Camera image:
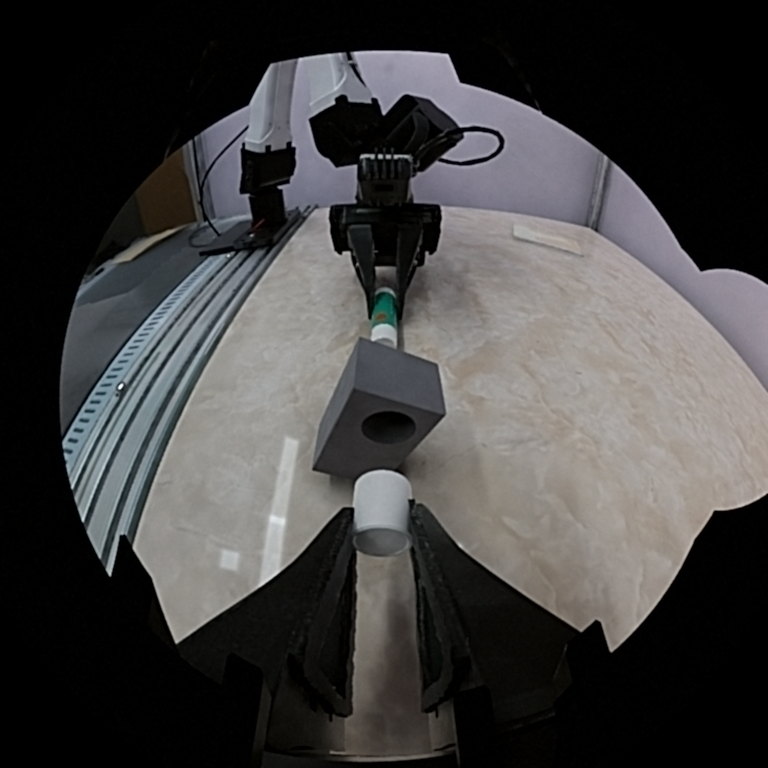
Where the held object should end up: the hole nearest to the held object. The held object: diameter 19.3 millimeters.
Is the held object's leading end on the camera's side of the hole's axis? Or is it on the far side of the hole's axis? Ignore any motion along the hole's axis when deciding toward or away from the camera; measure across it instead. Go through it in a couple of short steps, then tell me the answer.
Leading end at (383, 489), hole at (388, 428)
Gap along the axis ≈ 23.5 mm
Pushed straight in, it lands at (383, 435)
Its miss has a component of 6.3 px away from the camera
Scale that way ≈ 1.52 px/mm
Offset = 6.3 / 1.52 = 4.1 mm
Final answer: Far side
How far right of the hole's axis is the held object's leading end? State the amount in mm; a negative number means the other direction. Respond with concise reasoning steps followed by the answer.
Leading end at (383, 489), hole at (388, 428)
Gap along the axis ≈ 23.5 mm
Pushed straight in, it lands at (383, 435)
Its miss has a component of 4.9 px left
Scale that way ≈ 2.6 px/mm
Offset = 4.9 / 2.6 = 1.9 mm
Final answer: -1.9
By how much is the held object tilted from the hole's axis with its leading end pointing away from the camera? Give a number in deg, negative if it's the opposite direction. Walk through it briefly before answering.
If it were straight, the held object would be seen about 65° from end-on
It's seen about 49° from end-on
Its back end leans 65 - 49 = 16° towards the camera, so its leading end points away from the camera
Final answer: 16
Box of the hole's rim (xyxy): [361, 411, 416, 443]
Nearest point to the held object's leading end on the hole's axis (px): (388, 484)
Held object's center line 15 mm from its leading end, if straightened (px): (382, 530)
